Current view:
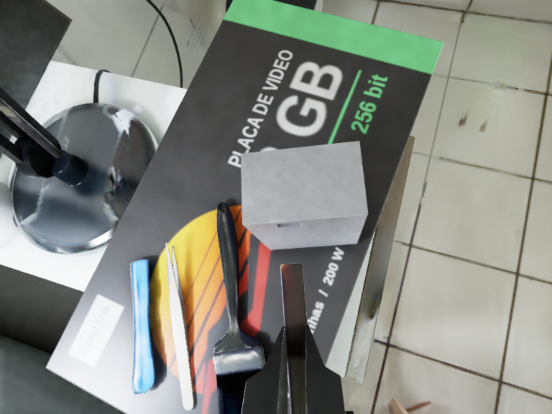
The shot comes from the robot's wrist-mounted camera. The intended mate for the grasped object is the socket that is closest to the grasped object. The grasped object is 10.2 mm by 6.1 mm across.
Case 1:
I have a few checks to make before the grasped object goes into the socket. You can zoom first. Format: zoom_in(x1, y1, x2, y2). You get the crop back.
zoom_in(210, 200, 380, 370)
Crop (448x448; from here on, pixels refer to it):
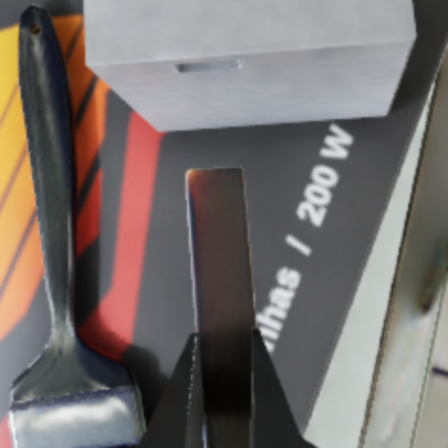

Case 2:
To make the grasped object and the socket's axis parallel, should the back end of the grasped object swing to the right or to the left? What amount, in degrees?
left, 1°

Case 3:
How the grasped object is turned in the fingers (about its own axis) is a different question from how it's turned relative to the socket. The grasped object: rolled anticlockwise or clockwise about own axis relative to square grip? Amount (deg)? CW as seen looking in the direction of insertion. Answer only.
clockwise, 8°

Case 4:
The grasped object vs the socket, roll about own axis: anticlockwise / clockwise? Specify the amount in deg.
clockwise, 9°

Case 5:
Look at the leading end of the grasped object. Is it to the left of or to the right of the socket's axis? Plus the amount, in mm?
left, 0.2 mm

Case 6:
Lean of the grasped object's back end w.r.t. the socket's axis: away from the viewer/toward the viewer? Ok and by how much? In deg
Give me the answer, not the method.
0°
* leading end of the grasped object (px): [213, 169]
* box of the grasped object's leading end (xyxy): [184, 165, 243, 173]
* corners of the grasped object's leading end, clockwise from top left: [185, 169], [243, 165], [240, 169], [184, 173]
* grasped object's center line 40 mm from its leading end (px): [232, 409]
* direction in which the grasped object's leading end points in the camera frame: [-0.07, -0.96, 0.28]
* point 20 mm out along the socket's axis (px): [214, 175]
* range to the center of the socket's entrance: 17.7 cm
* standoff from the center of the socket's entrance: 18.8 mm
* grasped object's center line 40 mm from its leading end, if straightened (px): [227, 409]
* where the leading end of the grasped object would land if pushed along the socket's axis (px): [207, 66]
